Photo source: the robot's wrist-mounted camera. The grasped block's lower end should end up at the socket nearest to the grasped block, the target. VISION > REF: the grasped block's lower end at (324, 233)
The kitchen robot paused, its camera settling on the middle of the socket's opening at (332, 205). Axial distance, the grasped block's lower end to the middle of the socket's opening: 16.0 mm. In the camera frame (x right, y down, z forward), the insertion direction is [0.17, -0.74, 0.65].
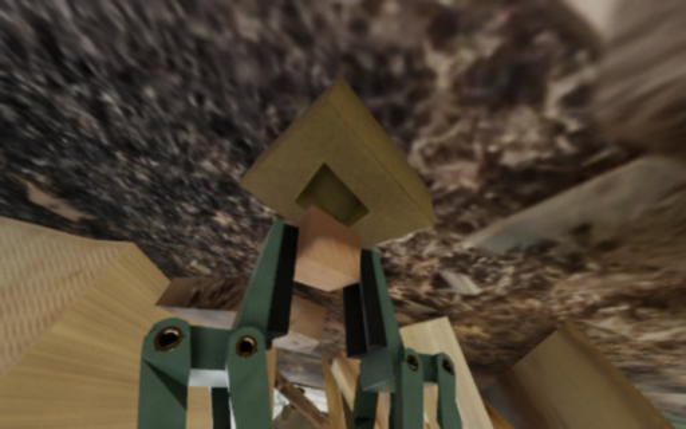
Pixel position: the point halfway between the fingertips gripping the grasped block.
(322, 248)

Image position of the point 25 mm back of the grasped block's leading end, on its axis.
(318, 275)

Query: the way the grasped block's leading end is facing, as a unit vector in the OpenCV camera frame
[0.09, -0.84, 0.53]

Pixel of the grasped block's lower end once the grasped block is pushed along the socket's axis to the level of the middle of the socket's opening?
(330, 212)

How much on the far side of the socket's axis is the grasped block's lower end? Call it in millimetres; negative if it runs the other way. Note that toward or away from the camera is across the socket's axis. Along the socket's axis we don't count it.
7

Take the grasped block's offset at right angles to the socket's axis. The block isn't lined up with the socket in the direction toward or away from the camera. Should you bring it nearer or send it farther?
Nearer

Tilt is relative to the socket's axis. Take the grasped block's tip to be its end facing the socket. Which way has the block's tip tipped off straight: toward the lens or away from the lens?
Toward the lens, by 8.3°.

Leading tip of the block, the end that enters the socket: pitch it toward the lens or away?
Away

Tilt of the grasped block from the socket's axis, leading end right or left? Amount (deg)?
left, 7.0°

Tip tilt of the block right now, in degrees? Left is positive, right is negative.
+7.0°
